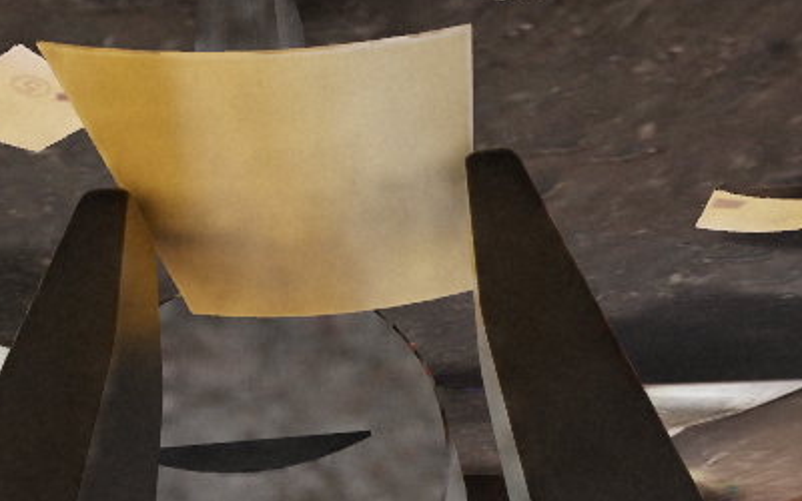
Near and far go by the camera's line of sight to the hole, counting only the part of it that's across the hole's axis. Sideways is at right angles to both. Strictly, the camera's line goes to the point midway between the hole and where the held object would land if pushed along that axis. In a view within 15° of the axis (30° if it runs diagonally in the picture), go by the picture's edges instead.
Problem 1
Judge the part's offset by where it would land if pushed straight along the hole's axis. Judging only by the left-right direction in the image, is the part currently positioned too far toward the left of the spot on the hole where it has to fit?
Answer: No
